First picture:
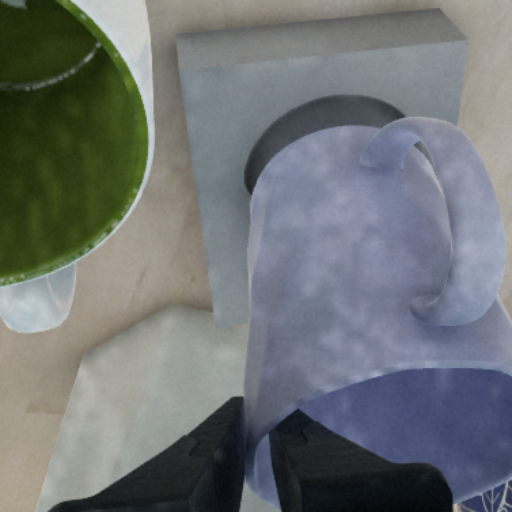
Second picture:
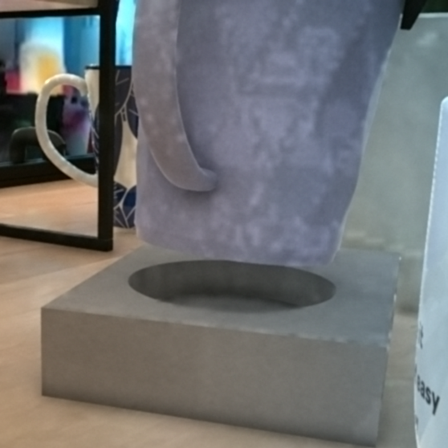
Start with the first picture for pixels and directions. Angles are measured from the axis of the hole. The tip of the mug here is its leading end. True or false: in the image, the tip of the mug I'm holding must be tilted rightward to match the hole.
False
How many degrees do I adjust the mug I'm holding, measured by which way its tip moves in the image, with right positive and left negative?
-6°
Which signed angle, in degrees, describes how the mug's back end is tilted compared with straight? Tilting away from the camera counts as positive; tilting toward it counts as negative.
+4°
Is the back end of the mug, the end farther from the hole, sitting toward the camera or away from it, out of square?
Away from it
